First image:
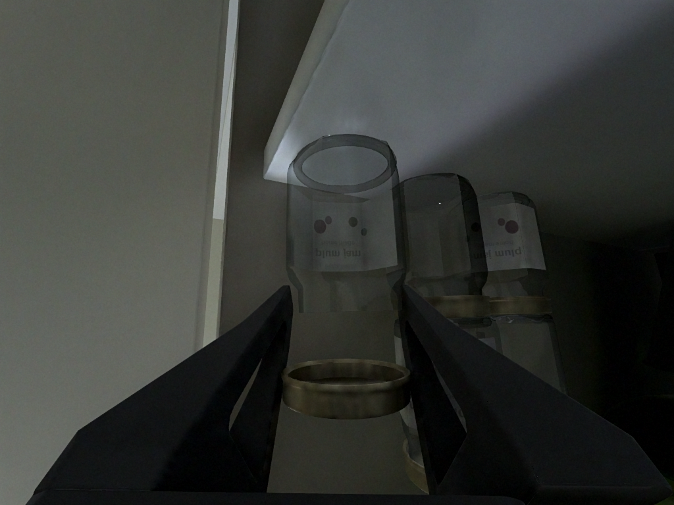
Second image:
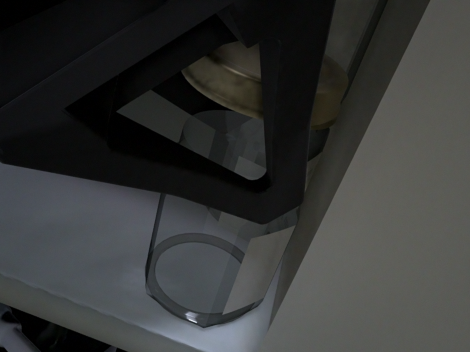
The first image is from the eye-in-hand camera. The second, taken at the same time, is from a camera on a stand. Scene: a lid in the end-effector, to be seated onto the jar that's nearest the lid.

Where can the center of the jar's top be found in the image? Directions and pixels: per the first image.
[350, 311]

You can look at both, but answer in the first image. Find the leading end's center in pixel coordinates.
[345, 368]

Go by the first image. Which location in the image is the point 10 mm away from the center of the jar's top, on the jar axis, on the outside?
[351, 337]

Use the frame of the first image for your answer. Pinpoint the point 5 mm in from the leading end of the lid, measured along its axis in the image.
[345, 383]

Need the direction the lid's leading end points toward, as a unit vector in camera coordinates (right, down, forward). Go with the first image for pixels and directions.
[0.00, -0.98, 0.21]

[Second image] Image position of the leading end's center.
[260, 83]

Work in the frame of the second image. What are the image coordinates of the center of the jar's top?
[245, 140]

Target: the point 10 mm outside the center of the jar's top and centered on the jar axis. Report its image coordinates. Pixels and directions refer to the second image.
[254, 113]

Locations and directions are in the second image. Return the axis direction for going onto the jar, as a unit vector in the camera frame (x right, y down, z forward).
[-0.26, 0.80, 0.54]

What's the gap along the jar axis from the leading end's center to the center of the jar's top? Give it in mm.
21.2 mm

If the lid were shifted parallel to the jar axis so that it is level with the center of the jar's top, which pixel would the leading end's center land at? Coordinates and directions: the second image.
[241, 144]

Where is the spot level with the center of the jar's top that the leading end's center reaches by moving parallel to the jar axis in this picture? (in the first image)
[344, 311]

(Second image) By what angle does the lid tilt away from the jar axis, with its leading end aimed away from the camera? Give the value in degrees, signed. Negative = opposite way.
+1

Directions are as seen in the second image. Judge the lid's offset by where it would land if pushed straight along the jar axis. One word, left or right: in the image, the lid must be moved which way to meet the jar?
right

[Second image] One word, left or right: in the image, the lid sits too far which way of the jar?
left

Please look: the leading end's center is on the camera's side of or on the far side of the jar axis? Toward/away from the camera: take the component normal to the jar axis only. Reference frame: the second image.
Camera's side

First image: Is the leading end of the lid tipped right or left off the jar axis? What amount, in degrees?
Right, 1°
